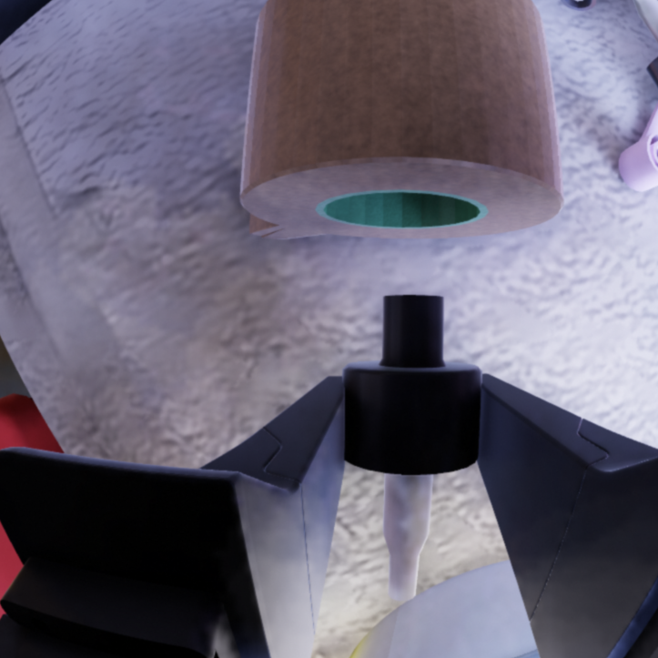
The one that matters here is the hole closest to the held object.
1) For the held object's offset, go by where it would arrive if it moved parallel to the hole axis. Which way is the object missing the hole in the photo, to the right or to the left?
It's missing it to the right.

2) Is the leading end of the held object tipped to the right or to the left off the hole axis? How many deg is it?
left, 1°

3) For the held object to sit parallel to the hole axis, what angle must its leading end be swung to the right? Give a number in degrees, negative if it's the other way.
1

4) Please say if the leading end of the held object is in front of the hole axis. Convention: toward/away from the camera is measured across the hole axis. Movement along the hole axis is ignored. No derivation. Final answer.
no

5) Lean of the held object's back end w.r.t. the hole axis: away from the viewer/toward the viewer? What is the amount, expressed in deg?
toward, 1°

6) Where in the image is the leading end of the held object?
(413, 297)

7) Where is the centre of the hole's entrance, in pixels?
(401, 212)

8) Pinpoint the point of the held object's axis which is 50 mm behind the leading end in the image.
(406, 514)

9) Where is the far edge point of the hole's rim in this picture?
(402, 227)

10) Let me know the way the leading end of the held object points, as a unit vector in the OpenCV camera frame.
[0.02, -1.00, 0.05]

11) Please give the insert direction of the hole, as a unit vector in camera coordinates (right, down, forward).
[0.02, -1.00, 0.03]

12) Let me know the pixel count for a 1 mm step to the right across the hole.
4.8

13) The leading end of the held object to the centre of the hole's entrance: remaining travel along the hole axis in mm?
17.2 mm

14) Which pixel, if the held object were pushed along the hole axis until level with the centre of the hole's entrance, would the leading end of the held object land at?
(414, 219)

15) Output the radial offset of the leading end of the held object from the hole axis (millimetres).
7.7 mm
